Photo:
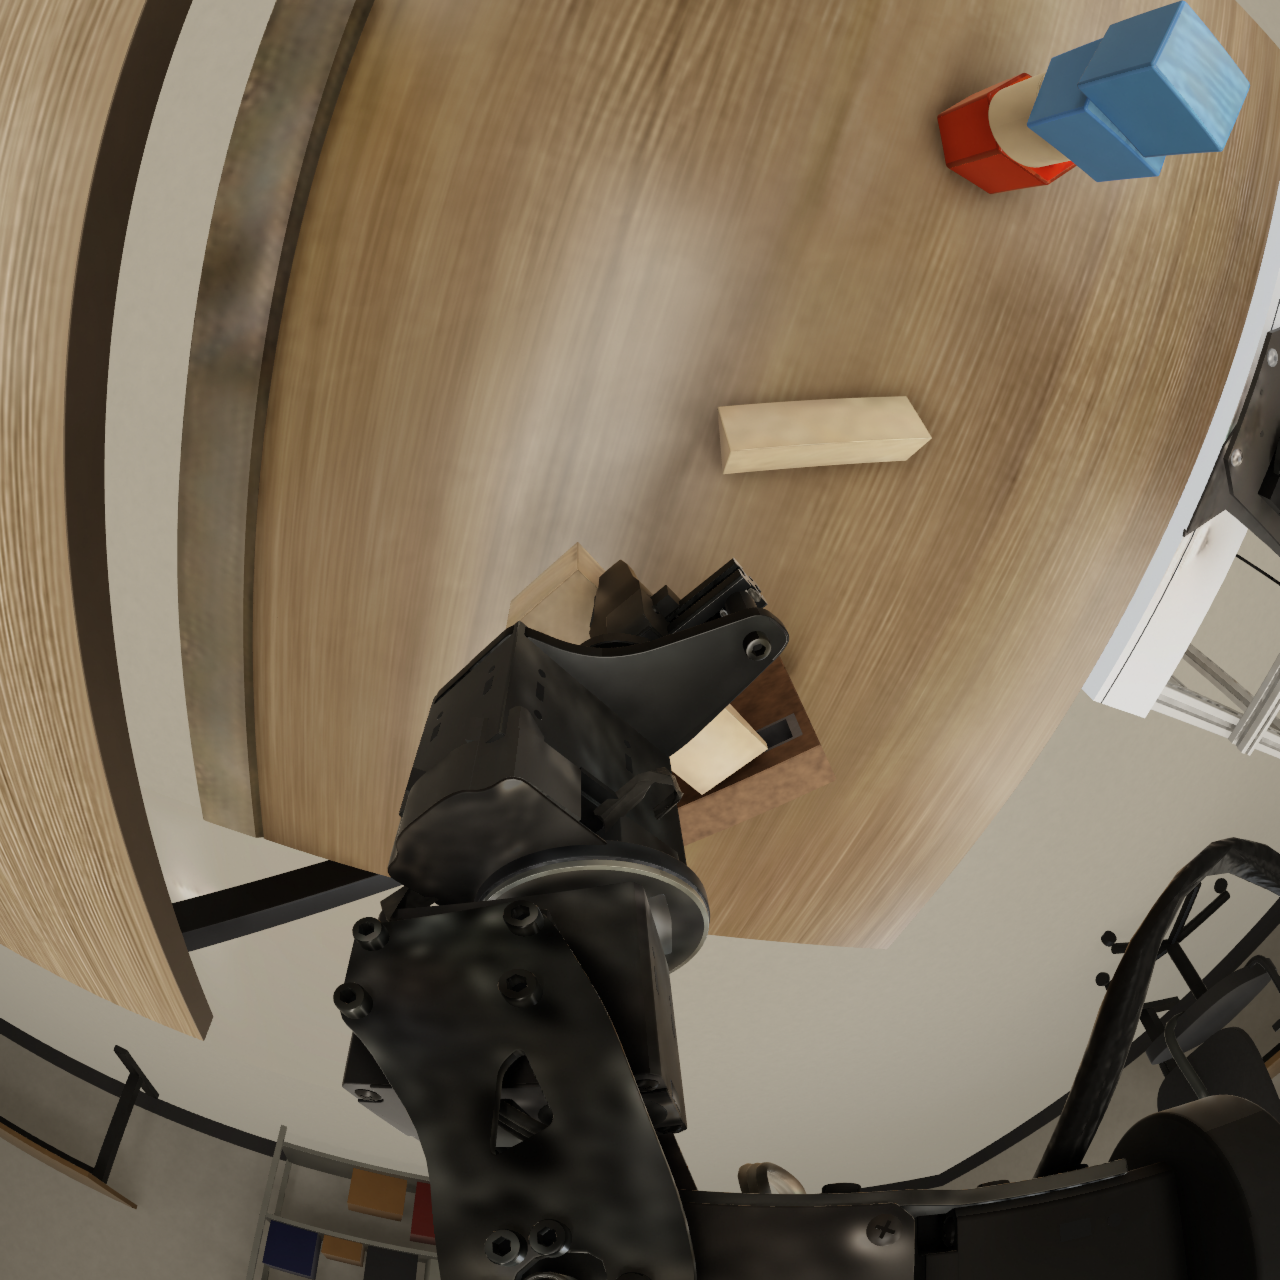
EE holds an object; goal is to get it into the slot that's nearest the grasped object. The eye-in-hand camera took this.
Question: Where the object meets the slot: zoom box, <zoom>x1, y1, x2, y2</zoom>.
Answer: <zoom>430, 430, 940, 940</zoom>
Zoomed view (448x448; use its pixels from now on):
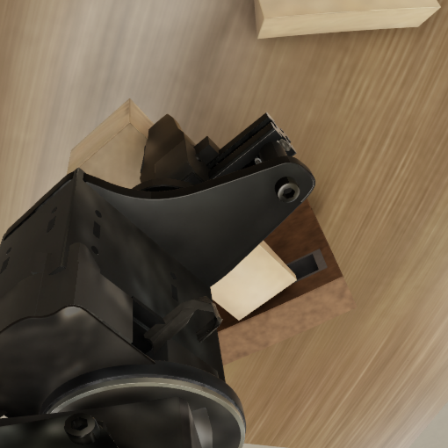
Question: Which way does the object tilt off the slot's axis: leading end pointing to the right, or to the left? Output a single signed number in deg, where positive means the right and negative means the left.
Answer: 13
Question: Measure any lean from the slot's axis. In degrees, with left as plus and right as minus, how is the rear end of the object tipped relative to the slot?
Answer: +13°
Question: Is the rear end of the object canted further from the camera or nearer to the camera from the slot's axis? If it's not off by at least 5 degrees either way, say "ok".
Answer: ok
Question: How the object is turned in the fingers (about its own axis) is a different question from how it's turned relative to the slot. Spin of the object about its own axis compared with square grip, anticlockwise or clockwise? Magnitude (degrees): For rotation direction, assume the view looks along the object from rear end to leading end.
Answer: 0 degrees
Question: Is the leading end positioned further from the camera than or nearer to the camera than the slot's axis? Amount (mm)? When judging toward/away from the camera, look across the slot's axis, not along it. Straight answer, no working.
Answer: 16.3 mm nearer
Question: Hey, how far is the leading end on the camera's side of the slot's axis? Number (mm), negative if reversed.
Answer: 16.3
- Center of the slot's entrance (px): (278, 278)
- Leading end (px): (267, 298)
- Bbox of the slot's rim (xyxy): [240, 253, 318, 303]
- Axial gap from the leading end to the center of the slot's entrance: 7.1 mm
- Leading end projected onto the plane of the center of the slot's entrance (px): (274, 310)
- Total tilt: 14 degrees
